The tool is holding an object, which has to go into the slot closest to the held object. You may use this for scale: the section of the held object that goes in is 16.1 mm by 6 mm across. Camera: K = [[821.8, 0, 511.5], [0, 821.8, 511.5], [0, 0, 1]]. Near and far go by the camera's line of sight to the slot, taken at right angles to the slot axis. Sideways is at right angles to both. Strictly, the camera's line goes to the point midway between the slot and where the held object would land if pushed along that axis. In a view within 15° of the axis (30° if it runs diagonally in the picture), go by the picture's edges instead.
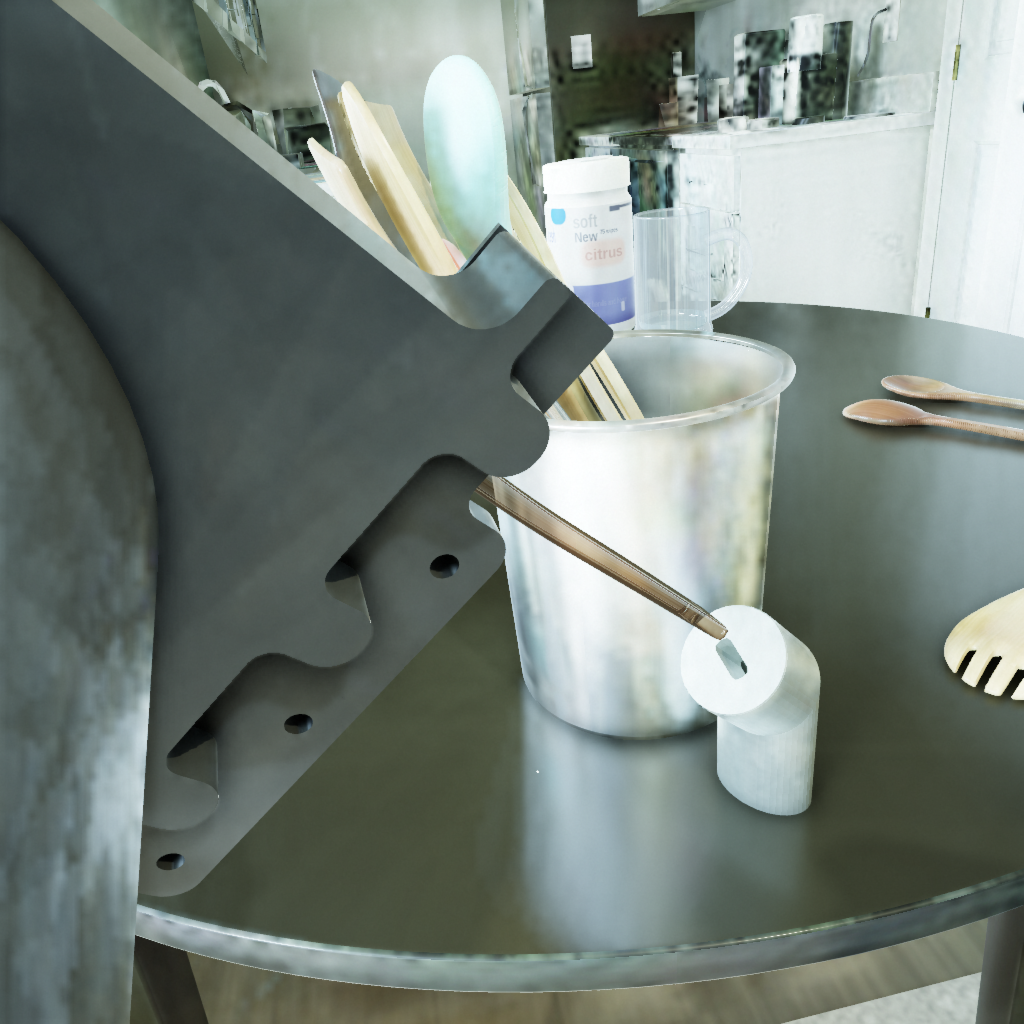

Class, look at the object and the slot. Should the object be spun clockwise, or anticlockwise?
clockwise
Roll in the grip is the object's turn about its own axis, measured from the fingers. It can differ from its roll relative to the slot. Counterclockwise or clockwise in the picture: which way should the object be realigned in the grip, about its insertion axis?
clockwise
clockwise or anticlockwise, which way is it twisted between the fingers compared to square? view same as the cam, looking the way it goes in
anticlockwise
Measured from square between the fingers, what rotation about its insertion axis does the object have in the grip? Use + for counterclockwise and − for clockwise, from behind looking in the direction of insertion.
10.2°
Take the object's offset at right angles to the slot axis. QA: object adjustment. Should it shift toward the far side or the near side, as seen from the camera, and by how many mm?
Near side, 9.0 mm
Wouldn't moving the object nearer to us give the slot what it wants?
Yes
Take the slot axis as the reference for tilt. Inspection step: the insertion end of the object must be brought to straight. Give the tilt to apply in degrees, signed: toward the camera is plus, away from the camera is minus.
7.2°
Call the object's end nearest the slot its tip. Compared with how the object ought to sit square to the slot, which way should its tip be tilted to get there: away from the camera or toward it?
Toward it
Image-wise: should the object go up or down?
Down
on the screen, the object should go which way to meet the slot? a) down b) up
a
